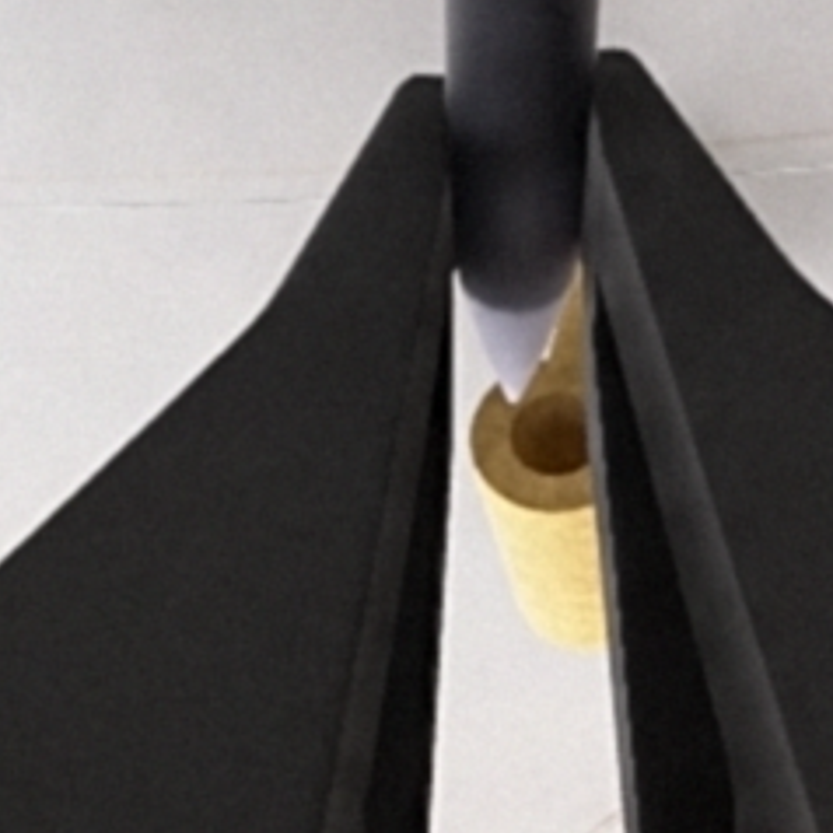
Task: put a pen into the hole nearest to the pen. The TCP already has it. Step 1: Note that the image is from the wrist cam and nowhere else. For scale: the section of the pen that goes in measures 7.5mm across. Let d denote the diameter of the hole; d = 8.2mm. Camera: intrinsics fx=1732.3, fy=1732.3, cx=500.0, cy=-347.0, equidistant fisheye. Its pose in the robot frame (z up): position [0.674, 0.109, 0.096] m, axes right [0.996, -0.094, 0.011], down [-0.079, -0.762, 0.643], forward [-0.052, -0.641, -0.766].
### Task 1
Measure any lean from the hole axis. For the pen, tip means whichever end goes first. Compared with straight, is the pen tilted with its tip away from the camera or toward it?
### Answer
It's tilted with its tip away from the camera.
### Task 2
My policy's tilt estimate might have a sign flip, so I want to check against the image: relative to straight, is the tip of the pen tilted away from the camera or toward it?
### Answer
The tip is tilted away from the camera.
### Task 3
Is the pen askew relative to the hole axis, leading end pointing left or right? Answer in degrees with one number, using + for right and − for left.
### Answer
-6
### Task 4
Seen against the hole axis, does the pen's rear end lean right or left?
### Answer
right
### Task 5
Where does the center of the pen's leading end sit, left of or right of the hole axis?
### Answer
left
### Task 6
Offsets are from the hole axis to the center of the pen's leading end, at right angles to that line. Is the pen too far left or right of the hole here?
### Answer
left
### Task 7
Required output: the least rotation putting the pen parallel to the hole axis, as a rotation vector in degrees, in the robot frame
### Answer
[-2, 0, 7]
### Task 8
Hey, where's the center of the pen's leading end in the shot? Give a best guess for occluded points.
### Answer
(513, 398)
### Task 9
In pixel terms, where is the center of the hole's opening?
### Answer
(556, 433)
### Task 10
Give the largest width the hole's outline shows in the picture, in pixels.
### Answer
96
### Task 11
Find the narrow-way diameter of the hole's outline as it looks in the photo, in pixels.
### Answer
83
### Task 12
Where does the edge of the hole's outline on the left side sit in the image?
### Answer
(509, 444)
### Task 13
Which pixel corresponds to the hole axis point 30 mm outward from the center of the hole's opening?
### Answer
(522, 269)
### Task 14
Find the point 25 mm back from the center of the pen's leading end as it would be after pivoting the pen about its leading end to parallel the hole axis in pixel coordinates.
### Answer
(477, 251)
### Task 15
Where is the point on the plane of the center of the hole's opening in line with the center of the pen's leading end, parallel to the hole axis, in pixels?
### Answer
(524, 440)
